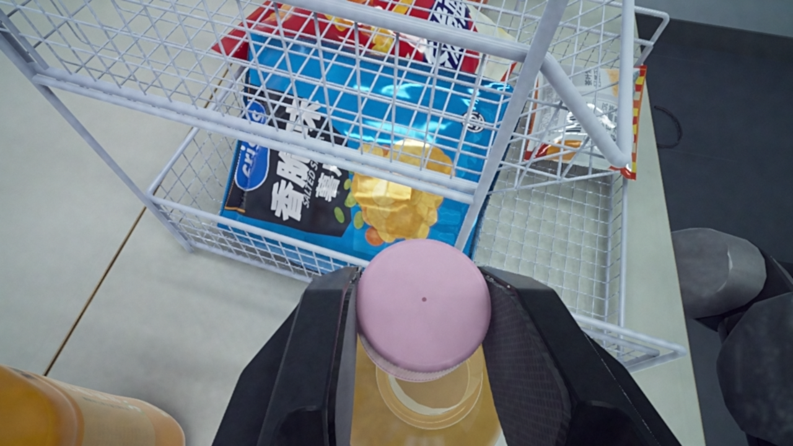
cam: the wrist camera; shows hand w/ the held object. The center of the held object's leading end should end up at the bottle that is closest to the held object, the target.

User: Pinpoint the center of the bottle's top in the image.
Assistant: (436,357)

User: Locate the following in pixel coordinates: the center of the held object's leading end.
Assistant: (416,319)

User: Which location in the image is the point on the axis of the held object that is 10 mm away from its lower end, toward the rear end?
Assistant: (420,309)

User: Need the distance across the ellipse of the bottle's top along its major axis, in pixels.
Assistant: 98

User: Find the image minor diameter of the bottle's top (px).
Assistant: 91

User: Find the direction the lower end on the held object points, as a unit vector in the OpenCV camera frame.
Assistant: [-0.05, 0.44, 0.90]

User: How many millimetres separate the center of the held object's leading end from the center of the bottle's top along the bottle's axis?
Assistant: Unclear from nearly end-on: roughly 4 to 16 mm. A side view would help.

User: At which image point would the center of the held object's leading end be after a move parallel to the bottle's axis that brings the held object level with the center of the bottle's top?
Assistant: (413,328)

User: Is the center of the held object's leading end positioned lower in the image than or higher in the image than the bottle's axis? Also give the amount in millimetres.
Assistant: 7 mm higher

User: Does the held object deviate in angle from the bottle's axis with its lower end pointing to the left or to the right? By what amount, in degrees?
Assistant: 0 deg

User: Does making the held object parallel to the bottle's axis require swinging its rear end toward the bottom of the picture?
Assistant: No

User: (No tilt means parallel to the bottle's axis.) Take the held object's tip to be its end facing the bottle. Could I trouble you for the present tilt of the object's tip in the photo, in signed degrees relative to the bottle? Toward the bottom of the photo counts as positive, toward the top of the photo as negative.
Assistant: -4°

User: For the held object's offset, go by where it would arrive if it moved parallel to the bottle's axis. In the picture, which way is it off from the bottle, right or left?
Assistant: left

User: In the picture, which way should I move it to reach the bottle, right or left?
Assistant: right

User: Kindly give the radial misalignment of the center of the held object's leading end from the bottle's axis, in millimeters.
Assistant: 10
